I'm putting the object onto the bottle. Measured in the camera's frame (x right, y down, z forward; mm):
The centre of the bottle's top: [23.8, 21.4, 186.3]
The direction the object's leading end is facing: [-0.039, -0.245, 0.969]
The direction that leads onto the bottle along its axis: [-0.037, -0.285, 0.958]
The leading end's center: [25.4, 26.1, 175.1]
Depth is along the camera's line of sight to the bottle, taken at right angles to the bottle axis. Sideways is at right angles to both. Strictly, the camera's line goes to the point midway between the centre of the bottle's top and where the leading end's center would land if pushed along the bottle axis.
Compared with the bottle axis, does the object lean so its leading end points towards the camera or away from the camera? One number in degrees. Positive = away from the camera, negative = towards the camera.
2
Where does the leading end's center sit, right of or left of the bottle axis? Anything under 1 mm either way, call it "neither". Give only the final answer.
neither
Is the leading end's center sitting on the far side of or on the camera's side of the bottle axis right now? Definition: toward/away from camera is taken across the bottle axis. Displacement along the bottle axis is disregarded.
Far side
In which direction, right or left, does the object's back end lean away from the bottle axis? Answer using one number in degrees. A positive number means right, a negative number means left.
1
